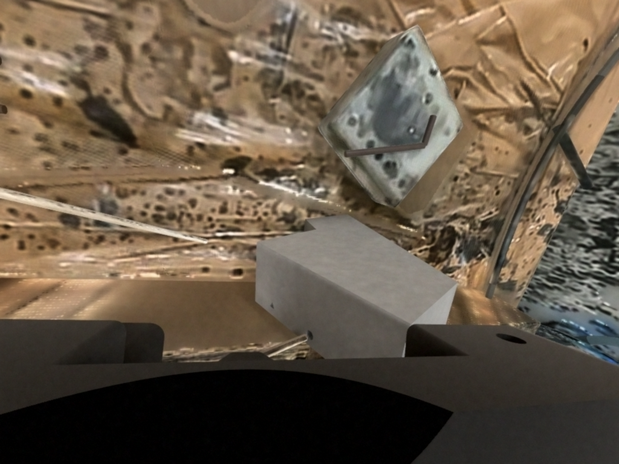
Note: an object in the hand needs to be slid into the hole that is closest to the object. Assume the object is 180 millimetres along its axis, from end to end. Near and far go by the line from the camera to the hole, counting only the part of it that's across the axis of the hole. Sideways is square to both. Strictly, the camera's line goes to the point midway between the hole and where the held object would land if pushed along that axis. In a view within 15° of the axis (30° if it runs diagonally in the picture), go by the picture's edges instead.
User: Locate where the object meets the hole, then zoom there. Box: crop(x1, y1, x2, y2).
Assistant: crop(250, 290, 350, 390)
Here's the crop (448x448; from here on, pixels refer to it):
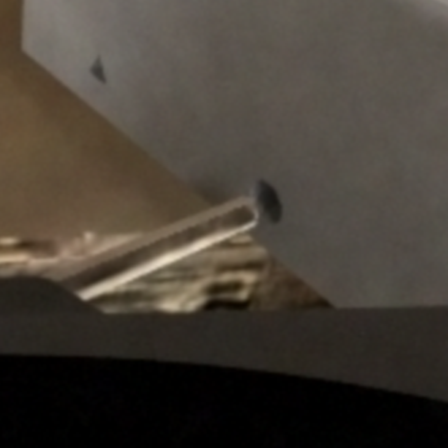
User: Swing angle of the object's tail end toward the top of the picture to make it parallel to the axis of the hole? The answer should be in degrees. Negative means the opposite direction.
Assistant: -7
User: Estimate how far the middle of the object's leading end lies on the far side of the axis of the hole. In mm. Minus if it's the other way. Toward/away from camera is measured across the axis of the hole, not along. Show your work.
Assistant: Leading end at (253, 208), hole at (266, 202)
Gap along the axis ≈ 1.6 mm
Pushed straight in, it lands at (263, 202)
Its miss has a component of 2.5 px further from the camera
Scale that way ≈ 5.19 px/mm
Offset = 2.5 / 5.19 = 0.5 mm
Final answer: 0.5
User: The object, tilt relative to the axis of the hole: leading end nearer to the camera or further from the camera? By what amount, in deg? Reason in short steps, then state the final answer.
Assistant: If it were straight, the object would be seen about 56° from end-on
It's seen about 65° from end-on
Its tail end leans 65 - 56 = 9° further from the camera, so its leading end points nearer to the camera
Final answer: 9° nearer
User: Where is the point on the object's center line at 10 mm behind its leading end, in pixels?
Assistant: (174, 241)
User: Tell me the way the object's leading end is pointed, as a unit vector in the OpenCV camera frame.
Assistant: [0.84, -0.14, 0.53]
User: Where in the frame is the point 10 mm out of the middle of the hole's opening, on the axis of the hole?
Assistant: (198, 242)
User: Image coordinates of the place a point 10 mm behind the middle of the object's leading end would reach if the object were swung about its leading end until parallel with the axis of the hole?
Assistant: (184, 249)
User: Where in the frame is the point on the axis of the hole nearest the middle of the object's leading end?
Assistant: (255, 208)
